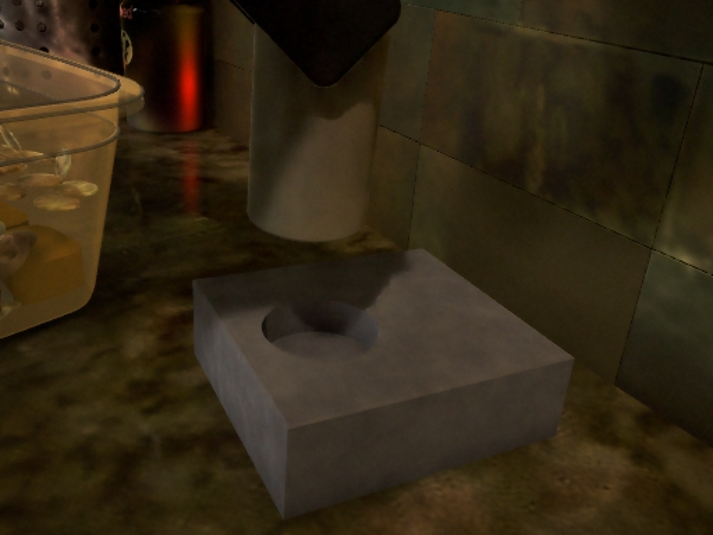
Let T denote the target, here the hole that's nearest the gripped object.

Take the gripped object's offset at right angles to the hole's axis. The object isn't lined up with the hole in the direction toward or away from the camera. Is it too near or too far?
Too near
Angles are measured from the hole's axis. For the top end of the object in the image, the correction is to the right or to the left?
left
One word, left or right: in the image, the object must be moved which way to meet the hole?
right
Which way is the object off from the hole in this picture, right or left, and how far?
Left, 5.1 mm
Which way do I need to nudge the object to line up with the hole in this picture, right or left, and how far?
Right, 5.1 mm
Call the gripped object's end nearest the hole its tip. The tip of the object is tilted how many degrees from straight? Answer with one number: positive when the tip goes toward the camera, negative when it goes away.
-4°
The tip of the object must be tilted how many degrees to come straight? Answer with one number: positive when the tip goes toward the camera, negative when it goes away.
+4°
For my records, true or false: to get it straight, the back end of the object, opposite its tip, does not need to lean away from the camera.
False
